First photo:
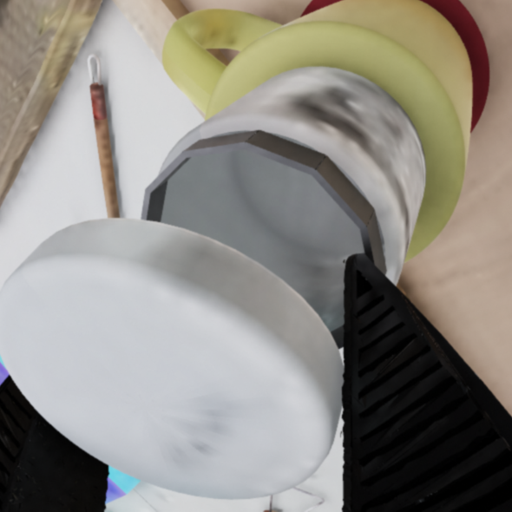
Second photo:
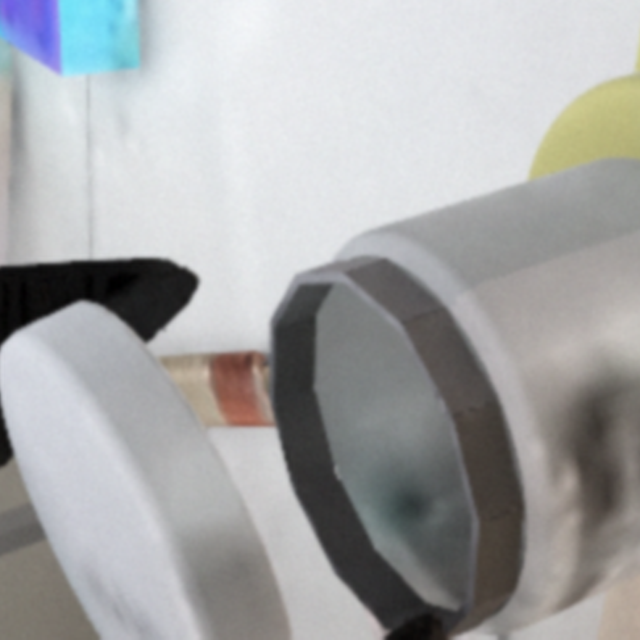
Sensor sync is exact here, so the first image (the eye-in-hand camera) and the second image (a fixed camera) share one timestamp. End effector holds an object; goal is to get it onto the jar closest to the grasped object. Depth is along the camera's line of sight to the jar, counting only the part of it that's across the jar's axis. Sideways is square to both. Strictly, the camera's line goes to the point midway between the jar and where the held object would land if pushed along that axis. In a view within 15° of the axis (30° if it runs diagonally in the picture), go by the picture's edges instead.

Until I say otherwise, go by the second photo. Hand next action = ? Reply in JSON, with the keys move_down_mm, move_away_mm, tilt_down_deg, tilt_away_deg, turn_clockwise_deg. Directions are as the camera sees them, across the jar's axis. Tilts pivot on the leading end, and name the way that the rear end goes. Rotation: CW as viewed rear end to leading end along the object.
{"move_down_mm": 2.7, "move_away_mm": -4.6, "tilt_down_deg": -8, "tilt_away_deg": -5, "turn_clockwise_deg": 0}
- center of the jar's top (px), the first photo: (248, 266)
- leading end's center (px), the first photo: (170, 361)
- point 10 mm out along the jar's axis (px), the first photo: (226, 293)
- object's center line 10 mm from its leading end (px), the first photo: (146, 403)
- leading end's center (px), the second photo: (172, 507)
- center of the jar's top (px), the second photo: (364, 456)
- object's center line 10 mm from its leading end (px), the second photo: (105, 543)
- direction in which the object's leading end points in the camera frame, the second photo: [0.82, -0.38, 0.44]
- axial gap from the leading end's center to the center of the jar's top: 26.6 mm
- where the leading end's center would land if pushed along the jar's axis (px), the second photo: (344, 442)
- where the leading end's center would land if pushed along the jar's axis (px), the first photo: (236, 281)
